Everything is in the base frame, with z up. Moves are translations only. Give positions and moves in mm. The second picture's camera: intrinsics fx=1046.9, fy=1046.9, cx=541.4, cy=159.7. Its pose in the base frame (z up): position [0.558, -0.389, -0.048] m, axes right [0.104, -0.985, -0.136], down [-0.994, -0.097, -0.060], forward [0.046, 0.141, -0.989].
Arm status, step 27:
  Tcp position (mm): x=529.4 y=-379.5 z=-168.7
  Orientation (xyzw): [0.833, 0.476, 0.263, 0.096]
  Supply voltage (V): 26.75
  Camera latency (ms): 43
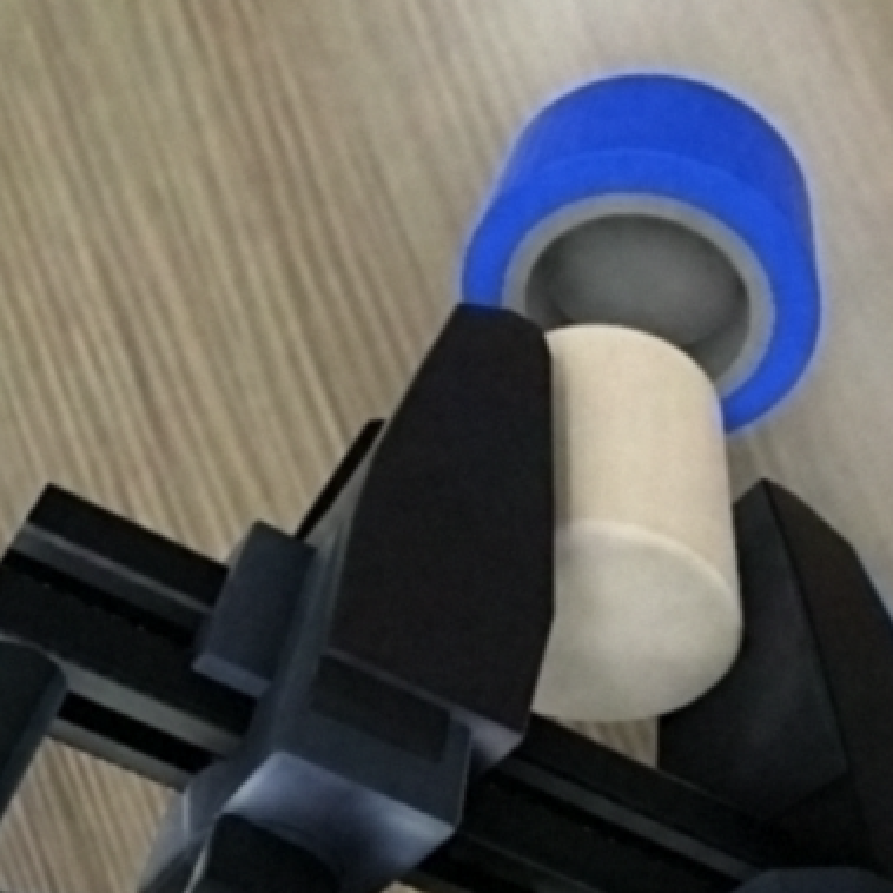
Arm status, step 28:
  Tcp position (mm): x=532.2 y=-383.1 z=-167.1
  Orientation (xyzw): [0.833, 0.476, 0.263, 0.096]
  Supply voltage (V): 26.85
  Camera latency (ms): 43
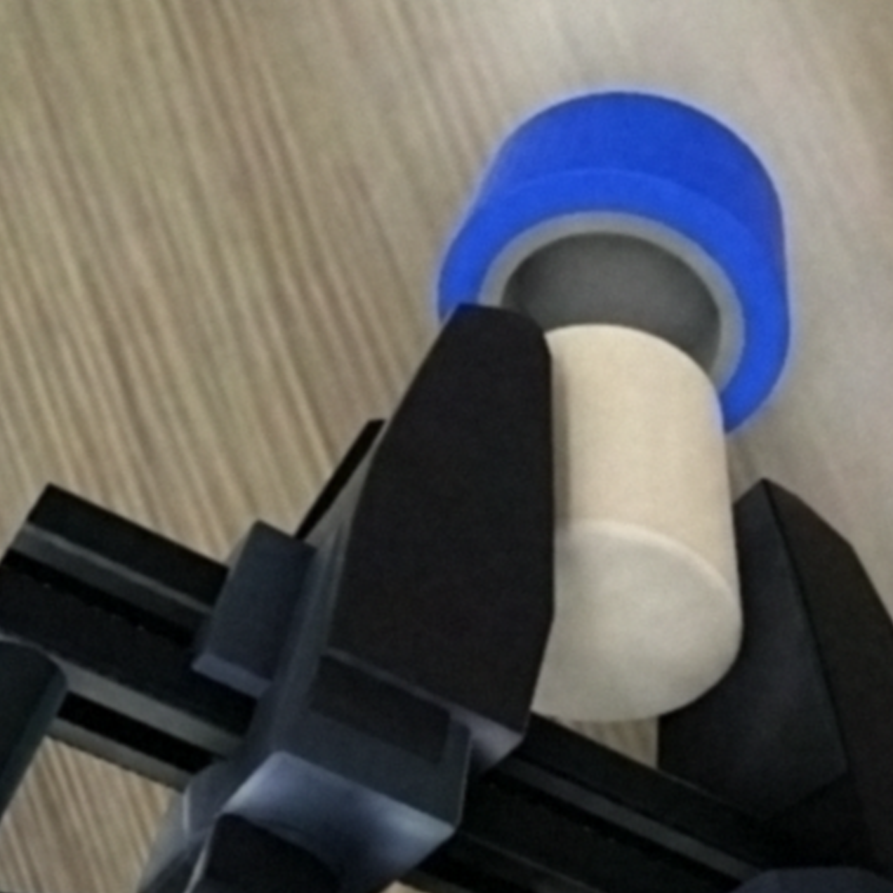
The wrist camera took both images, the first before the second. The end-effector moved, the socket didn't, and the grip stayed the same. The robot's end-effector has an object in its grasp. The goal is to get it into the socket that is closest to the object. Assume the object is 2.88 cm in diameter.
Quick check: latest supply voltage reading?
26.85 V
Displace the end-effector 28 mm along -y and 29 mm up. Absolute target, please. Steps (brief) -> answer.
Now at x=532.2 y=-383.1 z=-167.1
Move by x=0.0 y=-28.0 z=29.0
x: 532.2 + 0.0 = 532.2
y: -383.1 - 28.0 = -411.1
z: -167.1 + 29.0 = -138.1
Answer: x=532.2 y=-411.1 z=-138.1
